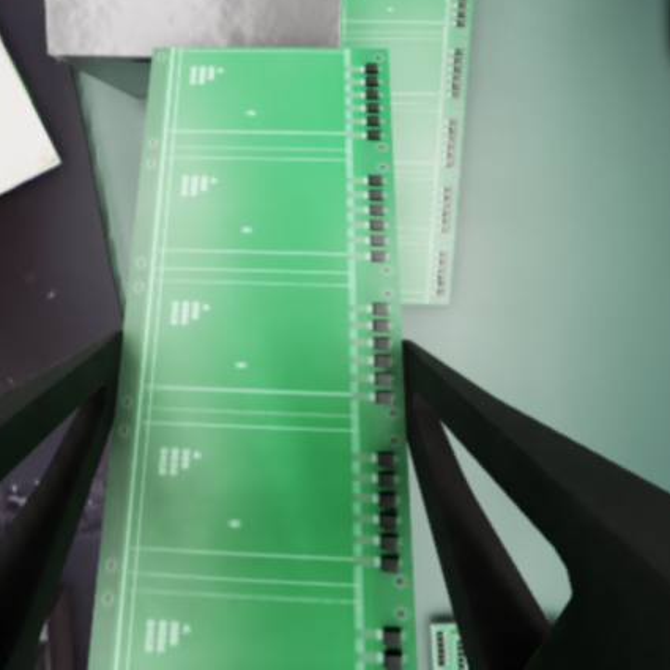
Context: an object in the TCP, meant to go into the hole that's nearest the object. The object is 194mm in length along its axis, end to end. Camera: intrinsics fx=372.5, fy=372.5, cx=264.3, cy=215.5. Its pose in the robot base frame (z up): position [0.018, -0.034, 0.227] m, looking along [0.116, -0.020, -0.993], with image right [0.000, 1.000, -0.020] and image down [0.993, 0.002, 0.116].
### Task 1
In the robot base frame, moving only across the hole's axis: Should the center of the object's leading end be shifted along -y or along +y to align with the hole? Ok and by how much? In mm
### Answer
-y, 30.7 mm
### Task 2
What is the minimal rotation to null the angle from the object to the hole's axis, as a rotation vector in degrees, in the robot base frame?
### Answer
[0, 19, 0]
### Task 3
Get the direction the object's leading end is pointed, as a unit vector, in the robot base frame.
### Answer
[-0.95, 0.02, -0.33]
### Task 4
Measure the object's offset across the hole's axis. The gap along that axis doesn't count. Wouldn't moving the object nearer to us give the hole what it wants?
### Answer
No
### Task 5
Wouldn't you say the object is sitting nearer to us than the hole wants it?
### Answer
Yes
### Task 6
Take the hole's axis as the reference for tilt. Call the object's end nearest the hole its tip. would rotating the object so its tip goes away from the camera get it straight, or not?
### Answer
no
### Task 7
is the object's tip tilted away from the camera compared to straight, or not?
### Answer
yes
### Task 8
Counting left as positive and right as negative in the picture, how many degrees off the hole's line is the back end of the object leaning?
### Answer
2°
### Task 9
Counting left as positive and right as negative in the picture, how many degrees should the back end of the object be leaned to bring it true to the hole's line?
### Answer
-2°
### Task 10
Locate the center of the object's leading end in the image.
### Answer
[269, 49]
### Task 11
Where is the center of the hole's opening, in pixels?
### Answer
[192, 61]
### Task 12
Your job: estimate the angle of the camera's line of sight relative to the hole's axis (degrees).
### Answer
75°
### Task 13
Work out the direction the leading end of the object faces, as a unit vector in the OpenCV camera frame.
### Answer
[0.03, -0.98, 0.21]
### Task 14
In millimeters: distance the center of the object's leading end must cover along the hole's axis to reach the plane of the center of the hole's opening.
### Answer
1.1 mm
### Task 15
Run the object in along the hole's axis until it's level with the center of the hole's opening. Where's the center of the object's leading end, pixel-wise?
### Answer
[269, 45]
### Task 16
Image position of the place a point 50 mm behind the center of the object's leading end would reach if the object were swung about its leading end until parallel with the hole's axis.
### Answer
[266, 195]
